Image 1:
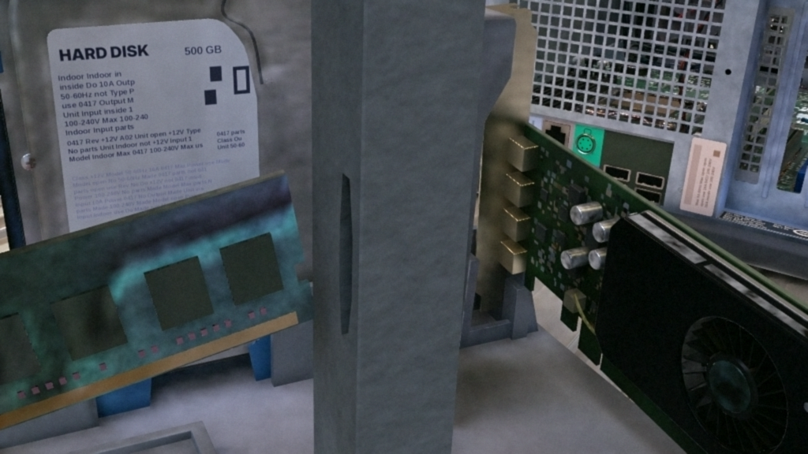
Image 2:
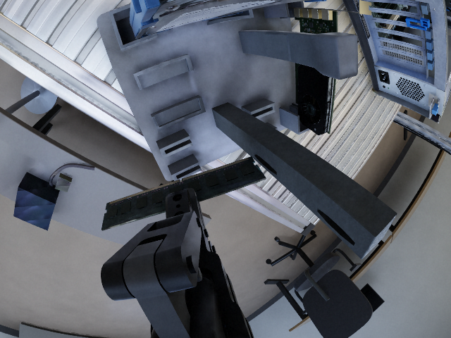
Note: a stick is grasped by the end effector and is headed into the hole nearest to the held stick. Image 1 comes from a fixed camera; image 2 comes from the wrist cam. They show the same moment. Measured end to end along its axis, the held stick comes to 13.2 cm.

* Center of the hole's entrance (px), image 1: (345, 261)
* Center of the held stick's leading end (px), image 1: (301, 246)
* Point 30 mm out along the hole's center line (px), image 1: (181, 289)
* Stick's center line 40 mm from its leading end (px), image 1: (74, 320)
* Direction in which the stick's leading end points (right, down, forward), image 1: [0.90, -0.30, 0.32]
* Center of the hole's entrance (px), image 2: (264, 163)
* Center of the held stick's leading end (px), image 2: (258, 166)
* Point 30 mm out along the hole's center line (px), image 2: (232, 179)
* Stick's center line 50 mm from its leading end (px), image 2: (197, 186)
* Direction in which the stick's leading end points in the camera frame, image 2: [0.95, -0.31, 0.09]
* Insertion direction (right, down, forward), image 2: [0.88, -0.42, 0.22]
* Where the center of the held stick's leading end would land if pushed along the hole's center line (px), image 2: (266, 162)
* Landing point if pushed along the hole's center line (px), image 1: (340, 240)

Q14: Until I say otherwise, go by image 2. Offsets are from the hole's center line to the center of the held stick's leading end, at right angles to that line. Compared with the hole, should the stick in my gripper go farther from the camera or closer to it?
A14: It should go farther from the camera.

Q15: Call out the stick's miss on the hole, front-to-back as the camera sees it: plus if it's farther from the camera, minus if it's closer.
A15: -4.0 mm

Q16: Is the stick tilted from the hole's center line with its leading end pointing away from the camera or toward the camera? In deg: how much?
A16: Toward, 7 degrees

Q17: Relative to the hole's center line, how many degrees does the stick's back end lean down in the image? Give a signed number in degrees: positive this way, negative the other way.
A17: -8

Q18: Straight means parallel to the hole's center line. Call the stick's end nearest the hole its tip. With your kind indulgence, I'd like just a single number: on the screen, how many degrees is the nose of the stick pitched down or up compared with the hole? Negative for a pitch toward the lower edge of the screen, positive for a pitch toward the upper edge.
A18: -8°

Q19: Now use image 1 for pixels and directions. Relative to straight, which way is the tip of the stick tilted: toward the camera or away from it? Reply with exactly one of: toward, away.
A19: toward
